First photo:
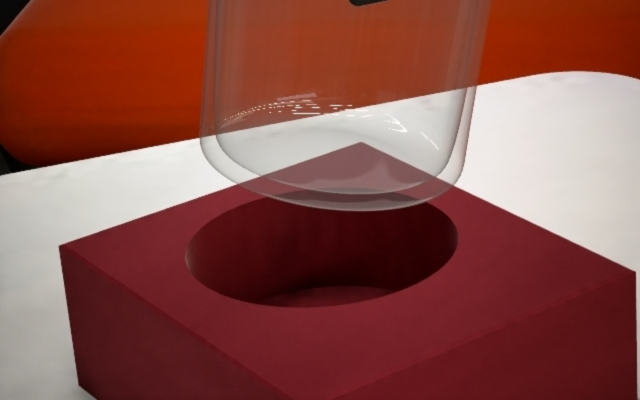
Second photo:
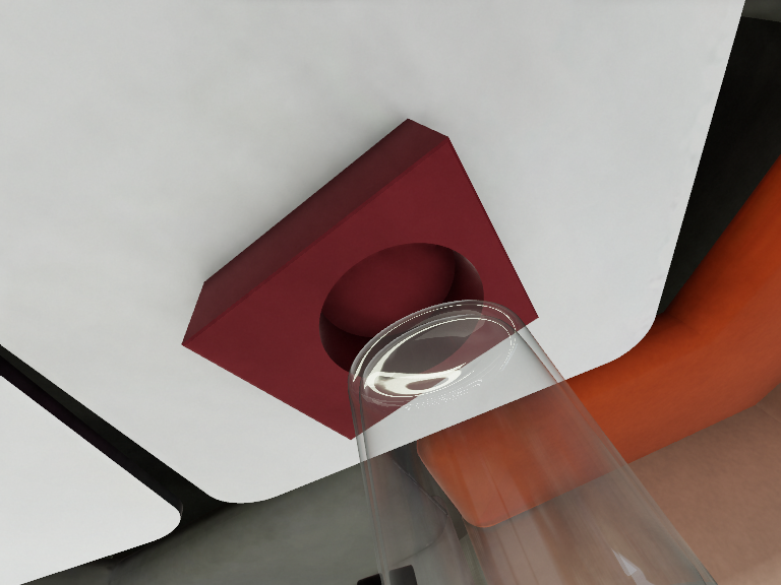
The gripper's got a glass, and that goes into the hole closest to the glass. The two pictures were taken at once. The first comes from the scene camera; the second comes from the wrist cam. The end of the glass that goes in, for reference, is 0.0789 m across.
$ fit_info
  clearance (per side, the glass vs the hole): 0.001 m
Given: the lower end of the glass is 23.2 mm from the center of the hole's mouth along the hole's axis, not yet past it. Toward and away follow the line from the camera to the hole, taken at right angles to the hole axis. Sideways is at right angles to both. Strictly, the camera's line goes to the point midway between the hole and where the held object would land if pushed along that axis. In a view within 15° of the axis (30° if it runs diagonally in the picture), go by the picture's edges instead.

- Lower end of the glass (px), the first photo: (330, 162)
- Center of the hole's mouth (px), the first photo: (321, 243)
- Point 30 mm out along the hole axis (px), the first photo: (313, 150)
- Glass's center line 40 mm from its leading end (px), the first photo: (345, 33)
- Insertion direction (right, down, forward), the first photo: [0.08, 0.91, 0.41]
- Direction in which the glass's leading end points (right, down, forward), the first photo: [-0.11, 0.91, 0.40]
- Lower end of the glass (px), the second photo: (434, 358)
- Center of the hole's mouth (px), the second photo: (405, 320)
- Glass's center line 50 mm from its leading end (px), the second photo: (487, 483)
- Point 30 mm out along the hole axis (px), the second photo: (426, 365)
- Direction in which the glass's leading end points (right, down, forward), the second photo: [-0.26, -0.69, 0.68]
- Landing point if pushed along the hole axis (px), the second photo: (417, 325)
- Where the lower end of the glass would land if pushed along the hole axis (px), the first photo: (335, 233)
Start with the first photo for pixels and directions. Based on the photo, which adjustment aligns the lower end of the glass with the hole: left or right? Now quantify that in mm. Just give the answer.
Left, 4.5 mm
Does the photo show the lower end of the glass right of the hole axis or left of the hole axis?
Right
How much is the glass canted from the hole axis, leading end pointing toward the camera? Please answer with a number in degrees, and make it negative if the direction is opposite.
0
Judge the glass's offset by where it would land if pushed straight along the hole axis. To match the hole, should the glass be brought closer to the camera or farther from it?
Closer
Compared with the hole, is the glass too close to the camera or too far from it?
Too far
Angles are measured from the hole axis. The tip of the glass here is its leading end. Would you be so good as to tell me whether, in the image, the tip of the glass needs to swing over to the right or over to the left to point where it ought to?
It needs to swing 10° over to the right.
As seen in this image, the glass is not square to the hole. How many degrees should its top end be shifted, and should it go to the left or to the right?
10 degrees, to the left
